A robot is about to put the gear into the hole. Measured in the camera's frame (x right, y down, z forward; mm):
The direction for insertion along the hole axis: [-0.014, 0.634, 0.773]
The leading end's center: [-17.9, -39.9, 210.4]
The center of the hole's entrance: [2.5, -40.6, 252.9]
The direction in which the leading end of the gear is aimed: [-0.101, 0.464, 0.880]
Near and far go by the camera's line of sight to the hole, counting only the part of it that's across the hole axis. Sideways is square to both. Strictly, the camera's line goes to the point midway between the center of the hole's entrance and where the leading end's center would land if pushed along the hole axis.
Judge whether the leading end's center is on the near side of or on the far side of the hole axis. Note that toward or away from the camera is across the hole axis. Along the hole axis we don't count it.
near side

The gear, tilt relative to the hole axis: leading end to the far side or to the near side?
far side

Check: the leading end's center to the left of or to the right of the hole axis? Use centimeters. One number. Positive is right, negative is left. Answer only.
-2.17

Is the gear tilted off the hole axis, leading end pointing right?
no
